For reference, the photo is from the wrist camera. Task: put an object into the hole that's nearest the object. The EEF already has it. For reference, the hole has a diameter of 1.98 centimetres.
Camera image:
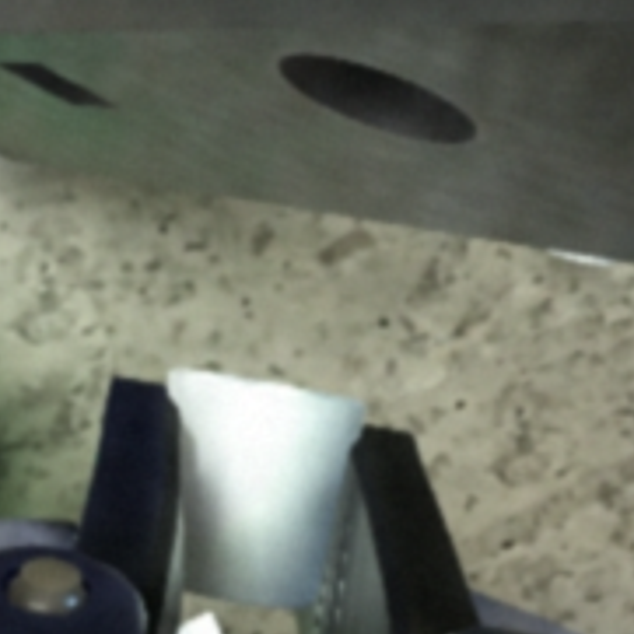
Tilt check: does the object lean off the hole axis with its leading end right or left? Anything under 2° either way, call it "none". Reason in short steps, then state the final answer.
Leading end at [269, 385]
10 mm back along its center line: [249, 491]
If it were straight, that would be at [231, 485]
The difference has a component of 19.4 px right
At about 10.72 px/mm, that's 19.4 / 10.72 = 1.8 mm
Its rear end leans asin(1.8 / 10) = 10° that way, so its leading end points left
Answer: left
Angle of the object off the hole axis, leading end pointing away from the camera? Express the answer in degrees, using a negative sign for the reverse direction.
1
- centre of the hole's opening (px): [376, 101]
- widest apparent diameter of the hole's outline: 210 px
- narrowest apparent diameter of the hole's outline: 57 px
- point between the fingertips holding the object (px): [239, 497]
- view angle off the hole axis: 75°
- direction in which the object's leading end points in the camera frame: [0.18, -0.98, 0.11]
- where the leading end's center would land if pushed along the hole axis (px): [373, 107]
